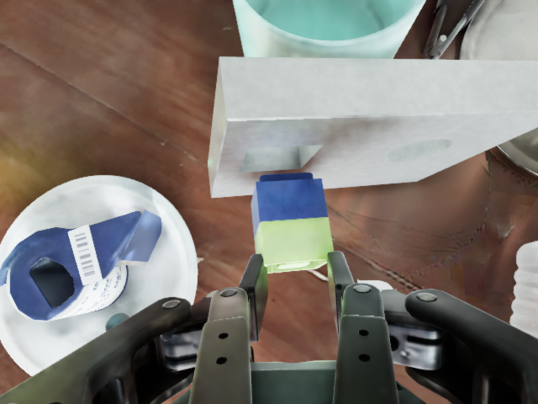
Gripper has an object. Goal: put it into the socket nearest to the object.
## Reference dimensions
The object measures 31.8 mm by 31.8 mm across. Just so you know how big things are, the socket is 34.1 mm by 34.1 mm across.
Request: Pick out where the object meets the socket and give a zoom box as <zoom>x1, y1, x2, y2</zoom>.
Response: <zoom>150, 130, 320, 300</zoom>
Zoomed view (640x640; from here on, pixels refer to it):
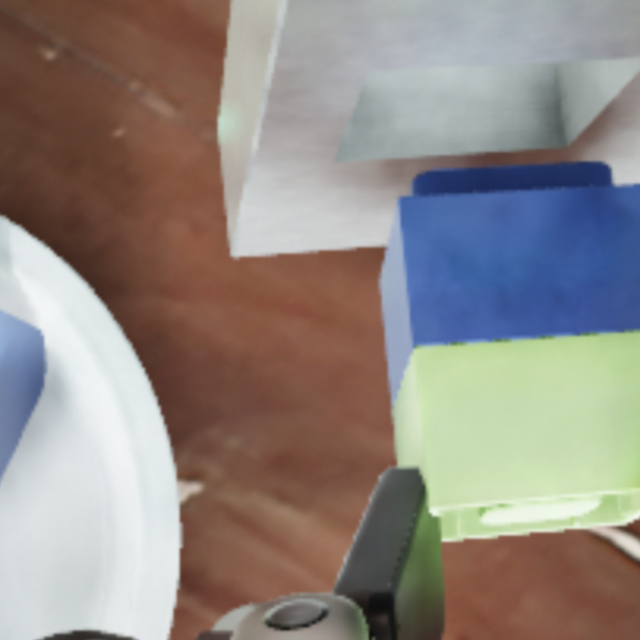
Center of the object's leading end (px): (499, 203)
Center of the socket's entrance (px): (480, 113)
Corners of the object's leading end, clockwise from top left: (413, 169), (616, 158), (572, 232), (395, 242)
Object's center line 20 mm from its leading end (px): (517, 343)
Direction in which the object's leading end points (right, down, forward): [-0.11, -0.94, 0.31]
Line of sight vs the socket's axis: 72°
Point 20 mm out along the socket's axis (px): (502, 266)
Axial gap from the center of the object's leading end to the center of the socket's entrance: 8.5 mm
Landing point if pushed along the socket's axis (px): (491, 144)
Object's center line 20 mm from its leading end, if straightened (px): (520, 346)

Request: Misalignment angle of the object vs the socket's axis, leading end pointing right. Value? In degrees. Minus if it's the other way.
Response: 1

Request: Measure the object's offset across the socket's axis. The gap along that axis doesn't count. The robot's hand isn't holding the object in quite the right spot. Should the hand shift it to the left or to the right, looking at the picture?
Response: It should shift it to the left.

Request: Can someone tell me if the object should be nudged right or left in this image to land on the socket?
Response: It should be nudged left.

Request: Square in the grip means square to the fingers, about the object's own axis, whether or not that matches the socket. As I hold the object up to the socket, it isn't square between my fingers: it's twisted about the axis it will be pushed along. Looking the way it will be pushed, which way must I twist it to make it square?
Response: Counterclockwise

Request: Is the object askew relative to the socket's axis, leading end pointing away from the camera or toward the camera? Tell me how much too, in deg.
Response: 7° away

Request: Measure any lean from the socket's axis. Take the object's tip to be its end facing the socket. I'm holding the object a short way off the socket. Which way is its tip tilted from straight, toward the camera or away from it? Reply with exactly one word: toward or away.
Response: away

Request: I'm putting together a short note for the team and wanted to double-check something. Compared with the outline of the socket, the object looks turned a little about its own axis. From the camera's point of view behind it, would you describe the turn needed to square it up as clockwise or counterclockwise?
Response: Clockwise

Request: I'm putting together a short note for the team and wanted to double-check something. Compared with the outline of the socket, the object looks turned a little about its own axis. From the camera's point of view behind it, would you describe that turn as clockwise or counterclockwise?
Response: Counterclockwise

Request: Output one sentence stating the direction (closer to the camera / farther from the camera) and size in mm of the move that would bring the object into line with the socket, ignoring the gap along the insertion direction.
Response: Move it 14.2 mm closer to the camera.

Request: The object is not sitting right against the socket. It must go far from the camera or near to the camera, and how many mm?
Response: Near to the camera, by 14.2 mm.

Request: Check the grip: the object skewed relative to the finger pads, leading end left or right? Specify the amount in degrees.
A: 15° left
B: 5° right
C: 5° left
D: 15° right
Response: C

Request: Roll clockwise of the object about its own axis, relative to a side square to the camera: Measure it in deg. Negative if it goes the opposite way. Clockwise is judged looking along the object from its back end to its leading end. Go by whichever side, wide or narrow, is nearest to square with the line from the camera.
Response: 12
